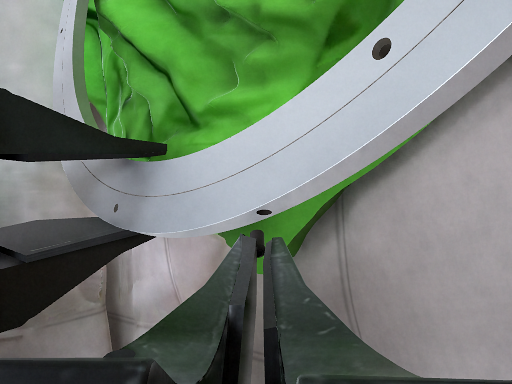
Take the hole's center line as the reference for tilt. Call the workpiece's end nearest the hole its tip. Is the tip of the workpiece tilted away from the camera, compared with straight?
Yes

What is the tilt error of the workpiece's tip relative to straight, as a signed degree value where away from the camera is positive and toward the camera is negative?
+20°

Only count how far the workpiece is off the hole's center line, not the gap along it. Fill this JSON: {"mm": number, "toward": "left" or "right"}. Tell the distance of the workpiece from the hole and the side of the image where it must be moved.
{"mm": 2.2, "toward": "right"}

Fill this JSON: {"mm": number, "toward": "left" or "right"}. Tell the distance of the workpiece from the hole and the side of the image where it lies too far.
{"mm": 2.2, "toward": "left"}

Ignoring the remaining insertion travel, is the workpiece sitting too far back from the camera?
Yes.
